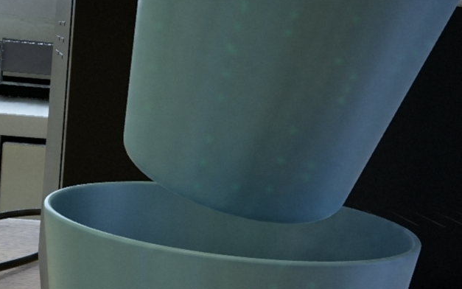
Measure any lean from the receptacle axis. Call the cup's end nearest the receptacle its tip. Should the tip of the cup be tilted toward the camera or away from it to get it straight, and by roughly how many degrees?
Toward the camera, 13°
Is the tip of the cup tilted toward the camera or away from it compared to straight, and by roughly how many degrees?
Away from the camera, 13°
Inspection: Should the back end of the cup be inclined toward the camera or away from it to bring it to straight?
The back end should be inclined 13° away from the camera.
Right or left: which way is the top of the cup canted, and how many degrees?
Right, 10 degrees
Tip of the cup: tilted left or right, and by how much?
Left by 10°
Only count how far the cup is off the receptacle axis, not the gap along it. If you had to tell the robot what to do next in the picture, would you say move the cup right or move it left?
I'd say move it right.
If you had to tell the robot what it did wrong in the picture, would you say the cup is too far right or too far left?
I'd say it's too far left.
